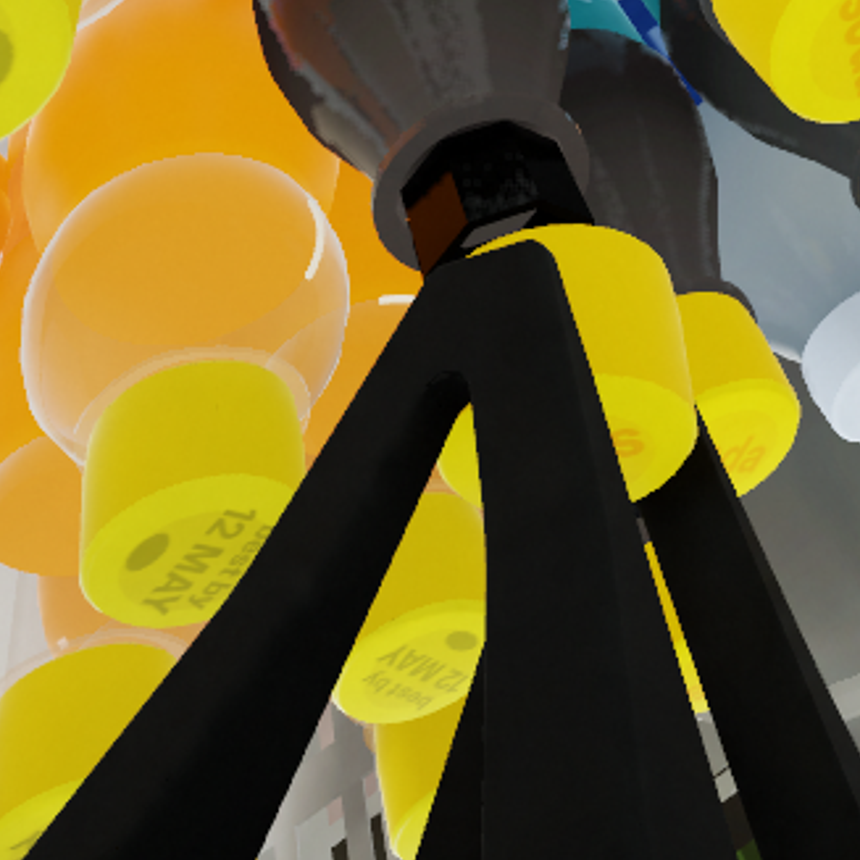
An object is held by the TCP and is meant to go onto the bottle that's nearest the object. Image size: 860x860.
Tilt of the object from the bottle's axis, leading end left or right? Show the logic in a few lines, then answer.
Leading end at (555, 298)
10 mm back along its center line: (562, 379)
If it were straight, that would be at (582, 367)
The difference has a component of 23.0 px left
At about 9.22 px/mm, that's 23.0 / 9.22 = 2.5 mm
Its back end leans asin(2.5 / 10) = 14° that way, so its leading end points right
Answer: right
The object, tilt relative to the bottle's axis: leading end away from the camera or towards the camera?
towards
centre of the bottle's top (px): (515, 273)
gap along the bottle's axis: 6.3 mm
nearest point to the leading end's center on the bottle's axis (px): (529, 312)
